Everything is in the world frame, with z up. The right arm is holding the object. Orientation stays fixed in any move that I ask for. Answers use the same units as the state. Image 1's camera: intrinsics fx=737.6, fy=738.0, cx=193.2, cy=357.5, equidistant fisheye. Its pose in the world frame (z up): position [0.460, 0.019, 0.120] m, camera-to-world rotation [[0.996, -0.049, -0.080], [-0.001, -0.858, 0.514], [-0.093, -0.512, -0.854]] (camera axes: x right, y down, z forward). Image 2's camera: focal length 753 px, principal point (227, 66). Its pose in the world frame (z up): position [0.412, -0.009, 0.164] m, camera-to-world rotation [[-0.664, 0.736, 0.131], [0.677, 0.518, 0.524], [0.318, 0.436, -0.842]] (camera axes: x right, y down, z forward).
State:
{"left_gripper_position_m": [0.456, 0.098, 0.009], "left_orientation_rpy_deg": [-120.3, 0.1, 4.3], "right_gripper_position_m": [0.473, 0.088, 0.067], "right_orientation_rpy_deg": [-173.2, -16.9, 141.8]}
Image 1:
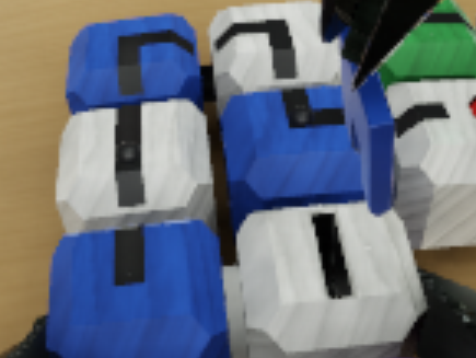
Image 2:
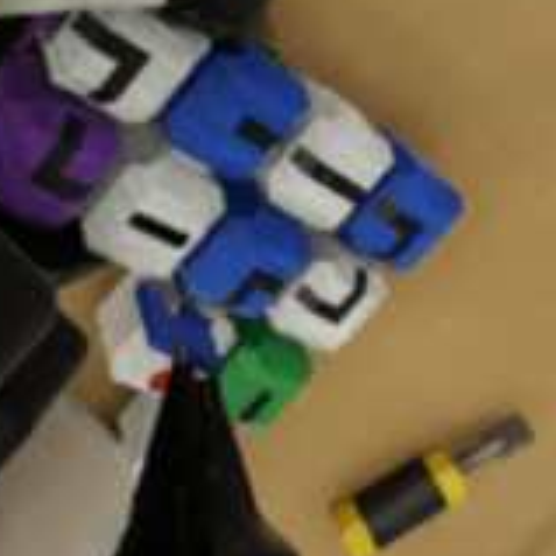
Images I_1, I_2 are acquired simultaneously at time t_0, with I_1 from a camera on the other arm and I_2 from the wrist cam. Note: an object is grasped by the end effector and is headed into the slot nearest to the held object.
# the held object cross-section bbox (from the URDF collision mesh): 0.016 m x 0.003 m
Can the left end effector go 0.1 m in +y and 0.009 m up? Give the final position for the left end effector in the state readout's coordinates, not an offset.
[0.456, 0.198, 0.018]
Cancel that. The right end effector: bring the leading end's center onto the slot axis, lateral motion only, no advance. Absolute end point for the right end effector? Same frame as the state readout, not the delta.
[0.469, 0.088, 0.067]
